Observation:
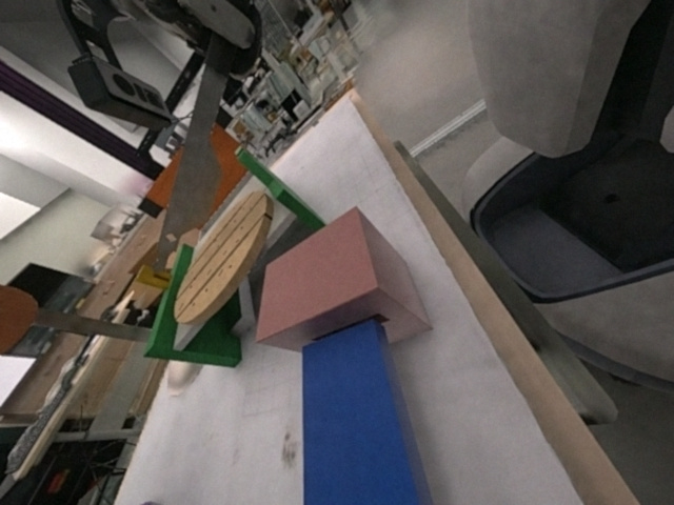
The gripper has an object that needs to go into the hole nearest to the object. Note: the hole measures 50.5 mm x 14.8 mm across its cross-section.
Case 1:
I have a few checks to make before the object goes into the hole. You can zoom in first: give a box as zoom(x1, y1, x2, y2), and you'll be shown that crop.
zoom(220, 245, 480, 505)
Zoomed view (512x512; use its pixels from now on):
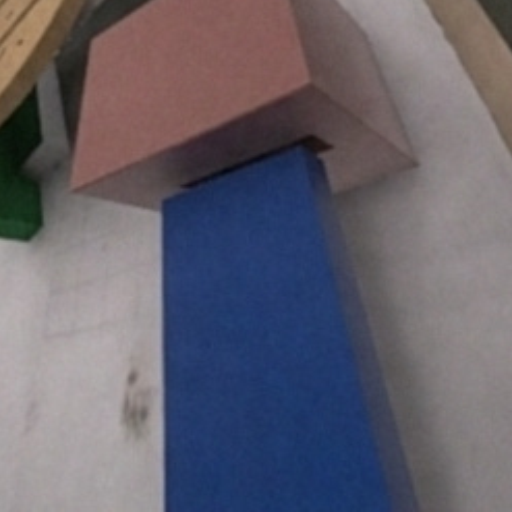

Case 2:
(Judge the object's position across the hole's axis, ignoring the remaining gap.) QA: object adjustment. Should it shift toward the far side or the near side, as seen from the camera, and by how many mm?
Far side, 4 mm

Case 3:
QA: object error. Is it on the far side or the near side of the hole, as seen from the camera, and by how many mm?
Near side, 4 mm

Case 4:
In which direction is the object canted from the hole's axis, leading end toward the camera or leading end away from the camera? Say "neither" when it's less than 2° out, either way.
neither

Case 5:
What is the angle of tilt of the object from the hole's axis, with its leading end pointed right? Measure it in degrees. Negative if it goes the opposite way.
-1.1

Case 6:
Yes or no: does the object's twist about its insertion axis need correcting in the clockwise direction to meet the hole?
No

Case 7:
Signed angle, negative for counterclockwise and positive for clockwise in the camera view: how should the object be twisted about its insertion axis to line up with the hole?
-2.9°

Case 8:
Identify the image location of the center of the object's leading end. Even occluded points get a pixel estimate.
(238, 180)

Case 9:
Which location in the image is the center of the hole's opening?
(253, 168)

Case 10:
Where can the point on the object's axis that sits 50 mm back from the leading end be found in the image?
(269, 411)

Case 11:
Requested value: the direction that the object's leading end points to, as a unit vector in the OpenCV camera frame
[-0.12, -0.74, 0.66]

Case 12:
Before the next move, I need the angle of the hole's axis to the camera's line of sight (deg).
70.1°

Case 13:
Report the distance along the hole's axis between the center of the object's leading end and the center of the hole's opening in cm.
0.4 cm

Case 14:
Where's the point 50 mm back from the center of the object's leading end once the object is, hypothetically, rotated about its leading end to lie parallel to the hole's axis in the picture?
(265, 412)

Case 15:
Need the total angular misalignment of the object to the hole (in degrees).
1.2°
